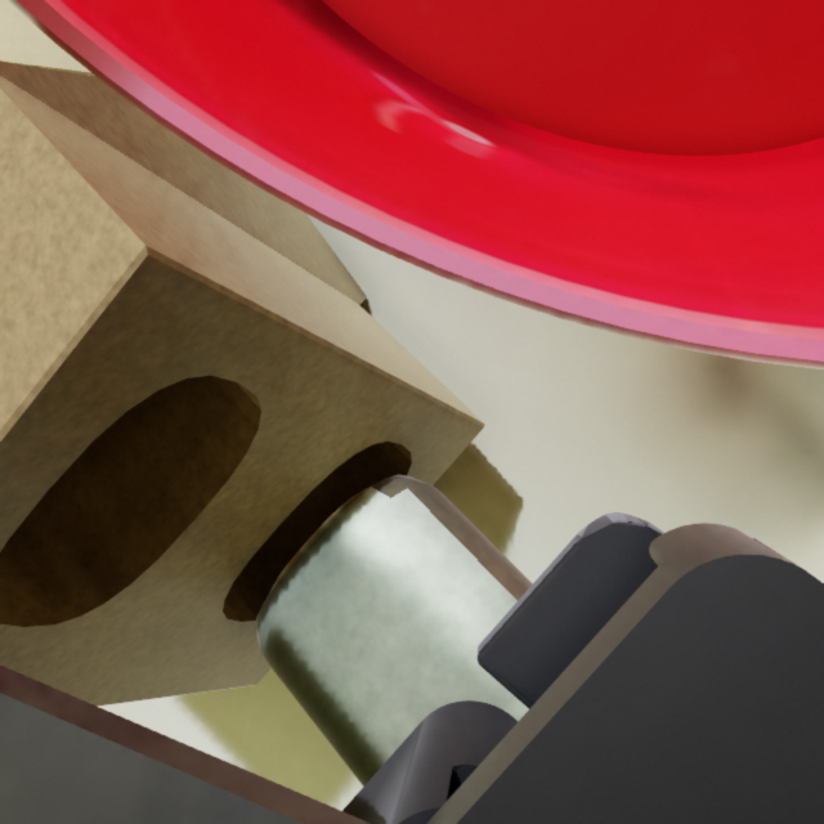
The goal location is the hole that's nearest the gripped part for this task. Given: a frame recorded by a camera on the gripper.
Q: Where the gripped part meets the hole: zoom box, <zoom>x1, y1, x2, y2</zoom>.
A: <zoom>50, 364, 510, 824</zoom>
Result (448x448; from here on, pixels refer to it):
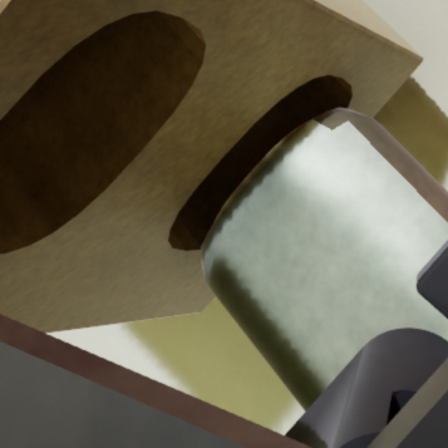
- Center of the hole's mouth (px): (263, 165)
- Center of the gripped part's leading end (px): (271, 176)
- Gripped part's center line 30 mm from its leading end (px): (369, 287)
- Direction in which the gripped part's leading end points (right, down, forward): [-0.65, -0.63, 0.43]
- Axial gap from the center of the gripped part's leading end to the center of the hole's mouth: 1.1 mm
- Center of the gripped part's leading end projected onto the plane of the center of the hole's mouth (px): (268, 172)

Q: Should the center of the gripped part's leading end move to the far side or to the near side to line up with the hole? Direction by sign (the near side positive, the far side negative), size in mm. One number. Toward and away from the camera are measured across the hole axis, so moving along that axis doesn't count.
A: 4.3

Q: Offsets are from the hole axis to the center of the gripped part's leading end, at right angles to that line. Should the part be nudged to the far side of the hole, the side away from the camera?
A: No
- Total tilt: 1°
